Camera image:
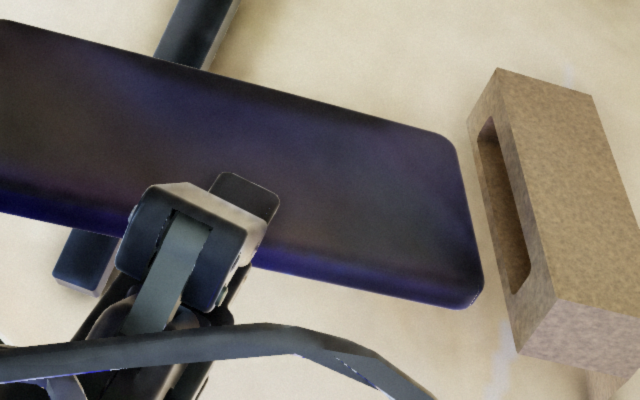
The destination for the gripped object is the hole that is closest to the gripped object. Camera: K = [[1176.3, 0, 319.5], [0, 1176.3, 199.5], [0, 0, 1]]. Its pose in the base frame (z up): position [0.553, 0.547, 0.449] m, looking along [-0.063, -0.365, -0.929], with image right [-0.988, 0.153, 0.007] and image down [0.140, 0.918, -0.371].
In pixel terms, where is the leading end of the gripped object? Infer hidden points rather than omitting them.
(465, 219)
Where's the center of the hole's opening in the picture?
(501, 198)
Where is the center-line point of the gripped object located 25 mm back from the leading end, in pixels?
(403, 204)
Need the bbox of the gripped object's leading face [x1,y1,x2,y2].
[447, 146, 487, 304]
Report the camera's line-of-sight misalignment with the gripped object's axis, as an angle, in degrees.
66.7
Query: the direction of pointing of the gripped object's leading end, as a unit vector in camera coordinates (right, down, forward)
[0.93, 0.22, 0.28]
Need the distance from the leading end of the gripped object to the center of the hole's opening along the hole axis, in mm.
8.8
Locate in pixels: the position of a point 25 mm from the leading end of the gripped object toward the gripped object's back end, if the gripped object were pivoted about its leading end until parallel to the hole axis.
(403, 203)
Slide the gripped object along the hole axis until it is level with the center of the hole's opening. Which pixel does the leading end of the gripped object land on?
(487, 225)
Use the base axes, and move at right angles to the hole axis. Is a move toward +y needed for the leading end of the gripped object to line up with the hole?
No
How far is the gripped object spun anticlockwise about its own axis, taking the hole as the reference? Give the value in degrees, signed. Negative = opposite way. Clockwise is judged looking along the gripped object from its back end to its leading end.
-1.0
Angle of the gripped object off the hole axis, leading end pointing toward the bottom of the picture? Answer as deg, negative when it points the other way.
-0.8
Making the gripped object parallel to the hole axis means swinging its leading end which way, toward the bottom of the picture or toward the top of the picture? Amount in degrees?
0.8° down
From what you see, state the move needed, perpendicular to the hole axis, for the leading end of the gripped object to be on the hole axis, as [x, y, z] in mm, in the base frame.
[-5.2, -6.2, 9.4]
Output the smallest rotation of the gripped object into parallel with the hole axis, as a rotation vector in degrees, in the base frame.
[0, 0, -1]
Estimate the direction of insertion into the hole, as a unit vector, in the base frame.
[-0.91, 0.26, -0.33]
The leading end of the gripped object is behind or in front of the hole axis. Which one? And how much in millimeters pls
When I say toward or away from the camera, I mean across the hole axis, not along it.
6.0 mm behind
